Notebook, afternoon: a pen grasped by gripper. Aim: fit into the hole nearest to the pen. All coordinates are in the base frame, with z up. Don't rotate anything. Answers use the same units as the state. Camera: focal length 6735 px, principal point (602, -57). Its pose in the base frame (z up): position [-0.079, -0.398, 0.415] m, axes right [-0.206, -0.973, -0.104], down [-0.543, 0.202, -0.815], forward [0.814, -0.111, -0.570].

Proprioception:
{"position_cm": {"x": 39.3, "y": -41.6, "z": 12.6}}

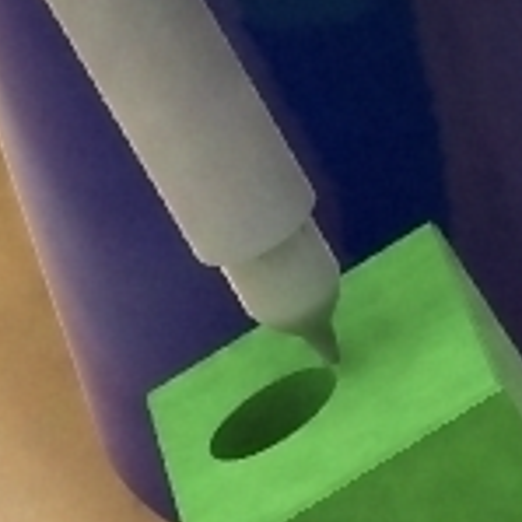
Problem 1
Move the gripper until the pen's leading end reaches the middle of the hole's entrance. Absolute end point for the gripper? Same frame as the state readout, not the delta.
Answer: {"x": 39.0, "y": -41.0, "z": 12.4}
